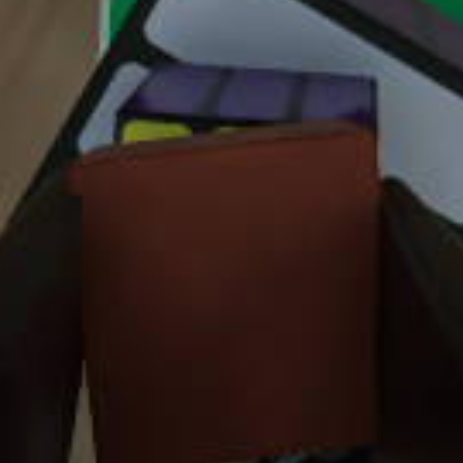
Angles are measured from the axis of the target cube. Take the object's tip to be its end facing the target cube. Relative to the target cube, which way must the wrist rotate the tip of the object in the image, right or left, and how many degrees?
Right, 4 degrees
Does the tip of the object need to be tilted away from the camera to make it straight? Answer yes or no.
no
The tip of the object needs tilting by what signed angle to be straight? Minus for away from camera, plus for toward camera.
+13°
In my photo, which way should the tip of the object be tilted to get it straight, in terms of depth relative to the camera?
Toward the camera
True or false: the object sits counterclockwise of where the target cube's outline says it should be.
True.
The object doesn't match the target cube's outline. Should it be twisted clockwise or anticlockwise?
clockwise
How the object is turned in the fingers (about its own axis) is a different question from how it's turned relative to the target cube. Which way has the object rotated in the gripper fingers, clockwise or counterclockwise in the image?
Counterclockwise
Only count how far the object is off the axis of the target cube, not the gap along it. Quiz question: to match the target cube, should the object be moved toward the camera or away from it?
Away from it
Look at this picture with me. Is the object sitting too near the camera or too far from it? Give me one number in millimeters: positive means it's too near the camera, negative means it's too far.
+2.3 mm
